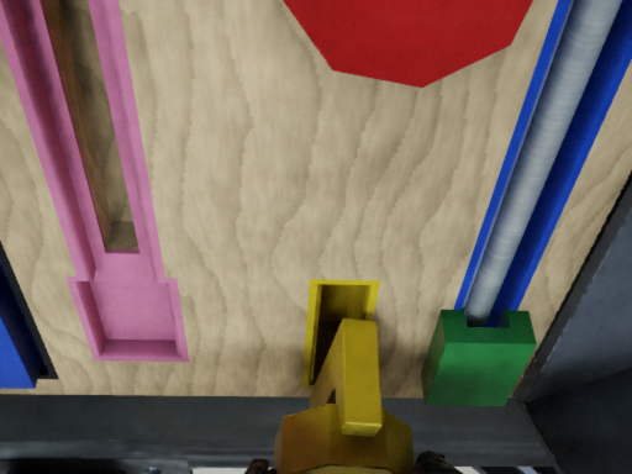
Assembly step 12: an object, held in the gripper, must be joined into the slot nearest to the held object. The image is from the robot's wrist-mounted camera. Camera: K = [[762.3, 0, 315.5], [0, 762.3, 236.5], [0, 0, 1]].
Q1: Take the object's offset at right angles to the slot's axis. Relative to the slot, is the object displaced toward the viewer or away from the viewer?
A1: Away from the viewer
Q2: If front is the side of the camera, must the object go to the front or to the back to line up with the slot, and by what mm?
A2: To the front, 6.0 mm.
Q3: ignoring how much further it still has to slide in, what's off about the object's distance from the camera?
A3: it's too far
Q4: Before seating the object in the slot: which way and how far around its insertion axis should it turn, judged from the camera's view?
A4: counterclockwise 7.8°
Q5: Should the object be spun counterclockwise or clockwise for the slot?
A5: Counterclockwise
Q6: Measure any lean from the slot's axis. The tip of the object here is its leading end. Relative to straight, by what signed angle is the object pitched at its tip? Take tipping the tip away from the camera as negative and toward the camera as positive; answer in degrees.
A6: +2.2°
